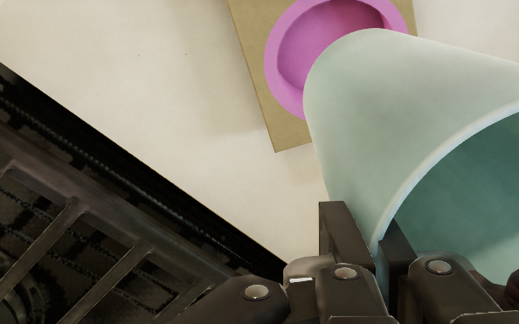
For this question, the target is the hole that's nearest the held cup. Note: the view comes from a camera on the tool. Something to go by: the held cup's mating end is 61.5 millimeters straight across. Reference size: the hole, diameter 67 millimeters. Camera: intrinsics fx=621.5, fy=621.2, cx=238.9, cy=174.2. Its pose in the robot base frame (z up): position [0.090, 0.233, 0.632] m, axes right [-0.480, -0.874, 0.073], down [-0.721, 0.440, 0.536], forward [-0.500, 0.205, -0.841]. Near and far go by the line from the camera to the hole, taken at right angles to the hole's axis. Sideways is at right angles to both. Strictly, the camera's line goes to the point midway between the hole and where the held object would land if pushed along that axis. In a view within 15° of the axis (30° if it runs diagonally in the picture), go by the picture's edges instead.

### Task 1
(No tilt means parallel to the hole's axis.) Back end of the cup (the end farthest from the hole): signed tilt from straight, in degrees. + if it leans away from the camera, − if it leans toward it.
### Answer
-3°
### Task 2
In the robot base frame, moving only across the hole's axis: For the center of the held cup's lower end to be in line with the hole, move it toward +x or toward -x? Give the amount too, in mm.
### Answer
-x, 19 mm
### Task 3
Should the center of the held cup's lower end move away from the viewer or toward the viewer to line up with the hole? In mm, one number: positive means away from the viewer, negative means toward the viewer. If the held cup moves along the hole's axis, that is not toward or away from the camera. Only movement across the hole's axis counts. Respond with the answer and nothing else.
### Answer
19
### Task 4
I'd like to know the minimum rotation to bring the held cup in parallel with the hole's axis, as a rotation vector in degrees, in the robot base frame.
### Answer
[-7, -3, 0]
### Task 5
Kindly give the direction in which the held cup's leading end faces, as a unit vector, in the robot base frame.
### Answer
[-0.05, 0.12, -0.99]
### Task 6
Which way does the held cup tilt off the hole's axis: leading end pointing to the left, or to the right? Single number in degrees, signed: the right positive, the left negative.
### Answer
-7
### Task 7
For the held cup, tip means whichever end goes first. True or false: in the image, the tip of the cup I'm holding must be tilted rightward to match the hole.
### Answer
True
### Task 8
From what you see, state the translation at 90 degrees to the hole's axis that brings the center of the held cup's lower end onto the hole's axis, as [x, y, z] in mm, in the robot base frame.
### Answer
[-19.1, 3.1, 0.0]
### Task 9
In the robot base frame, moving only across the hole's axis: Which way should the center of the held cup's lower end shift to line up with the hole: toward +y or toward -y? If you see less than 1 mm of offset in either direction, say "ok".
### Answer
+y
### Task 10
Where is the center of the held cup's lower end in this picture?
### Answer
(365,92)
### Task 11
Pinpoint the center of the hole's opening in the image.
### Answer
(336,58)
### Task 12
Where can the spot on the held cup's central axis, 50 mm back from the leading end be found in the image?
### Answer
(411,137)
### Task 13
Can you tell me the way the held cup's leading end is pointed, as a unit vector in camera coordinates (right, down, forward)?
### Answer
[-0.15, -0.44, 0.88]
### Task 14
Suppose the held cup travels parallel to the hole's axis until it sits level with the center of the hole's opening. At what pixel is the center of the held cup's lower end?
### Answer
(327,27)
